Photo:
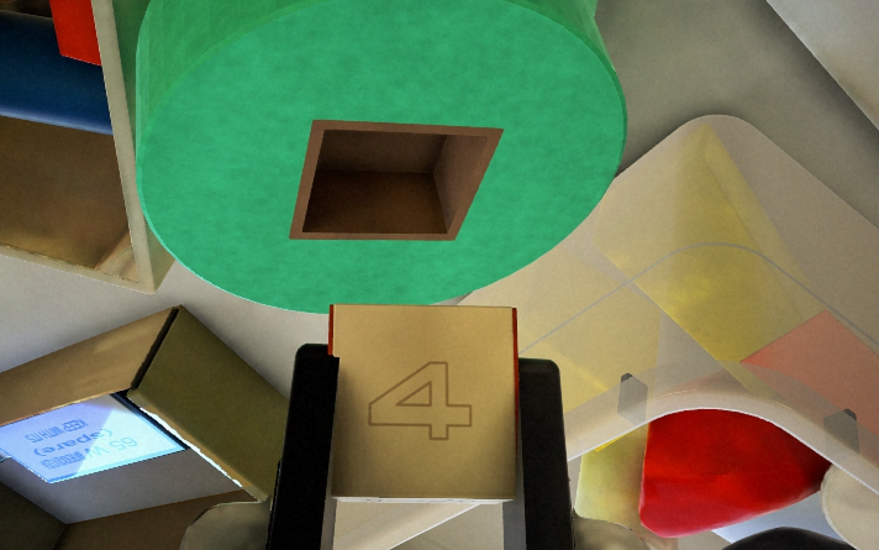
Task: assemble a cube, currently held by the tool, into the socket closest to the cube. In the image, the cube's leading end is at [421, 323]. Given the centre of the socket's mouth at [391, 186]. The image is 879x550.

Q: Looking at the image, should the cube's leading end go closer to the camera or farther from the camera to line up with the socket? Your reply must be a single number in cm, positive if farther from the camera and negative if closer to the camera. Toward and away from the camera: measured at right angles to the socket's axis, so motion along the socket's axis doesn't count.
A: 0.8
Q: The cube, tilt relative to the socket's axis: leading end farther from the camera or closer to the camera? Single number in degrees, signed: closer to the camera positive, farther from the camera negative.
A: 17
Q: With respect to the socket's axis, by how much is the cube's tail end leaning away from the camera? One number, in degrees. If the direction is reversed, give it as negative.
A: 17
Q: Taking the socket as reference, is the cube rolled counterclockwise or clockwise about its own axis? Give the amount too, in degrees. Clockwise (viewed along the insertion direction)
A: 14° counterclockwise
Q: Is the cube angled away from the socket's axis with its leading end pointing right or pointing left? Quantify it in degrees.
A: 12° right
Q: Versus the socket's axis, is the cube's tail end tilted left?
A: yes
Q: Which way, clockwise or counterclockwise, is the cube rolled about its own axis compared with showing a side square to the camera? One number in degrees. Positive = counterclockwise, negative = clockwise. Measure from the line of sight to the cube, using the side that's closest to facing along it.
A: -1
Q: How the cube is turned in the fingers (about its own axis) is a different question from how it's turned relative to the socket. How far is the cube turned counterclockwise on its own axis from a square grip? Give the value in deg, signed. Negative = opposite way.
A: 1
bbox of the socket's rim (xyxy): [301, 128, 489, 234]
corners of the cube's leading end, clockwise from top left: [328, 301], [516, 305], [498, 341], [340, 339]
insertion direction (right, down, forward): [-0.18, -0.83, 0.53]
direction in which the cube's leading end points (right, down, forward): [0.01, -0.97, 0.25]
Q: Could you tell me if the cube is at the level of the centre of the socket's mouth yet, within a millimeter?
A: no
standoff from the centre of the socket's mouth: 3.7 cm
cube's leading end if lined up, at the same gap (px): [423, 346]
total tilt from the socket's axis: 21°
